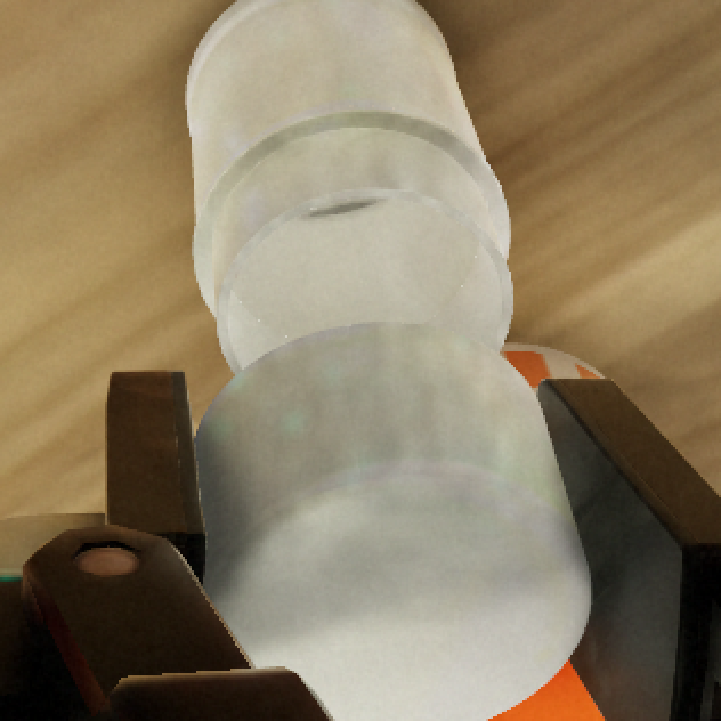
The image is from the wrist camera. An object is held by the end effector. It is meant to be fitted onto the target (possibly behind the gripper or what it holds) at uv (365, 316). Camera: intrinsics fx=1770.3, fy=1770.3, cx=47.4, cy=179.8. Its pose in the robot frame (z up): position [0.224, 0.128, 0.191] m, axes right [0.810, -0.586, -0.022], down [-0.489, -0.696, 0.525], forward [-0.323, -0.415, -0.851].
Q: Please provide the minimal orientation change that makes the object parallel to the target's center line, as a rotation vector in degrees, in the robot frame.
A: [-4, 1, 0]

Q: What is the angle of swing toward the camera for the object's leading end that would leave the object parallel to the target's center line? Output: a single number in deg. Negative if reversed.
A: -4

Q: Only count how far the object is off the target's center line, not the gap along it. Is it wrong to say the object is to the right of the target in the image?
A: Yes

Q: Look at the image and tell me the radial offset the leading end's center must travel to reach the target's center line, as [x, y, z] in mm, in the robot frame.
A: [3.3, 1.2, 0.0]

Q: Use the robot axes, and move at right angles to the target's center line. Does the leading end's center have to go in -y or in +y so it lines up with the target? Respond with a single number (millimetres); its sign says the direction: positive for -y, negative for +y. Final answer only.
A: -1.2

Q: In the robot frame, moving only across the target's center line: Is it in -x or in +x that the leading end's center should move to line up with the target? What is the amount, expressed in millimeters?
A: +x, 3.3 mm

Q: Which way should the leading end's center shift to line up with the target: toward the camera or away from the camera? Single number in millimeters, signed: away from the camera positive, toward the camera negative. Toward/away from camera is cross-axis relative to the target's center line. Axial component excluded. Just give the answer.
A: -2.3
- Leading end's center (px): [366, 456]
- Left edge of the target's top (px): [218, 344]
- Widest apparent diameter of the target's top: 299 px
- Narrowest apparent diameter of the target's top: 238 px
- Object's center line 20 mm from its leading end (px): [400, 627]
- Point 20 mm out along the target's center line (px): [394, 446]
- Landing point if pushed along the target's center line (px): [343, 339]
